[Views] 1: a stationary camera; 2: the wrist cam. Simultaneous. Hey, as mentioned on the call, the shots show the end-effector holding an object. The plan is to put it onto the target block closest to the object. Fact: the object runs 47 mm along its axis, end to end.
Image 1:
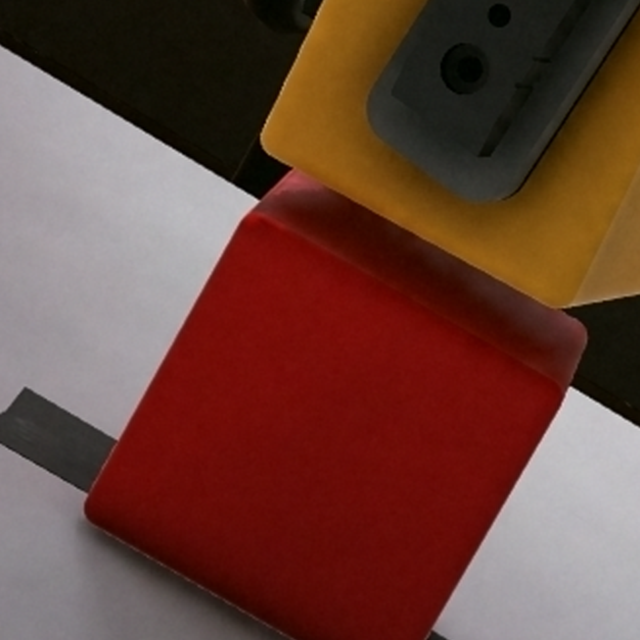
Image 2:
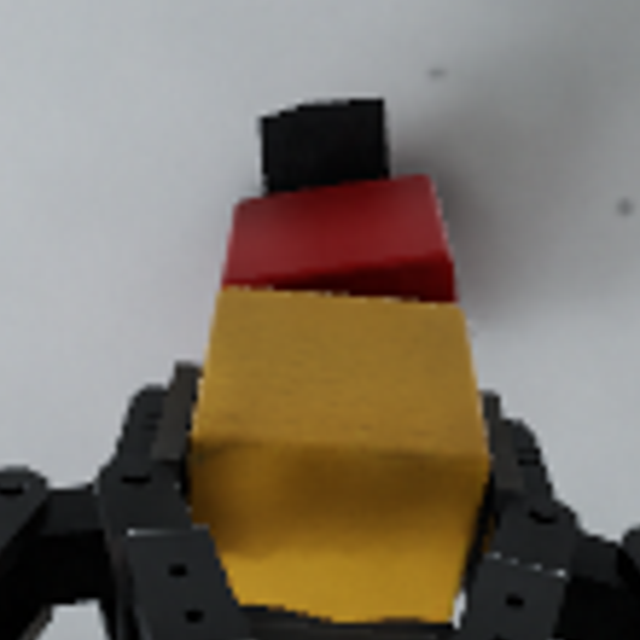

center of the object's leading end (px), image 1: (458, 225)
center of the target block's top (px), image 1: (428, 269)
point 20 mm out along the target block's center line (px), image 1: (501, 141)
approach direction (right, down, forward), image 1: [-0.49, 0.85, 0.18]
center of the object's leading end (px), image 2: (331, 392)
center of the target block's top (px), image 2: (351, 375)
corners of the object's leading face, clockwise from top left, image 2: (217, 282), (465, 301), (430, 489), (212, 473)
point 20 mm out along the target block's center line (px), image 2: (352, 429)
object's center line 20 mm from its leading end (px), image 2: (330, 455)
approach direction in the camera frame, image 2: [0.09, -0.59, 0.80]
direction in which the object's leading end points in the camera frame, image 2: [0.10, -0.65, 0.76]
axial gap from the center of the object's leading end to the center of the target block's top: 6.5 mm
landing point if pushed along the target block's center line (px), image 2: (331, 375)
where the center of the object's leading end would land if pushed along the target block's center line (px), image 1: (434, 266)

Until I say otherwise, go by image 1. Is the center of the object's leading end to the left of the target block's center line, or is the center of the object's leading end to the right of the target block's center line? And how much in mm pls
0.6 mm right

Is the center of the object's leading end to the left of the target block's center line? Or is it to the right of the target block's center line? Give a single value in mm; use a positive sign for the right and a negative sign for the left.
+0.6

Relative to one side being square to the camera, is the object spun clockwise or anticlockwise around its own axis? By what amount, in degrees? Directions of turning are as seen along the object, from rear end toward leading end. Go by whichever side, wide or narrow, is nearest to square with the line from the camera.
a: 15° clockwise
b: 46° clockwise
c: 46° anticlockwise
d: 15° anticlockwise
a

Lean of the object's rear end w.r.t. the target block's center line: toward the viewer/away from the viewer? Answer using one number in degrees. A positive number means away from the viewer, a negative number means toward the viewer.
+1

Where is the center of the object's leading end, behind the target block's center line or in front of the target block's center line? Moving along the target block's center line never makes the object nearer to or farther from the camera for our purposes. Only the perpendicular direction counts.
behind

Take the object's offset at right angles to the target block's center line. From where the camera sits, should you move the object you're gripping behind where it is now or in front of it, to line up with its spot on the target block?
In front

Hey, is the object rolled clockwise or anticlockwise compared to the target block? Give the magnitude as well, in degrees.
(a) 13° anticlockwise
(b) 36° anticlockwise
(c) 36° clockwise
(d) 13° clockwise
d

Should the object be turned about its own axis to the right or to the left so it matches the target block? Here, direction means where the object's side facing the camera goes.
right

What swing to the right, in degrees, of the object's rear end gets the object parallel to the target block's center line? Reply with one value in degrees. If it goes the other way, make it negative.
+4

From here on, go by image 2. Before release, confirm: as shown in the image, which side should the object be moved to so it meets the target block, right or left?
Right

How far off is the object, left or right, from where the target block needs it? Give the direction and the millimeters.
4.0 mm left
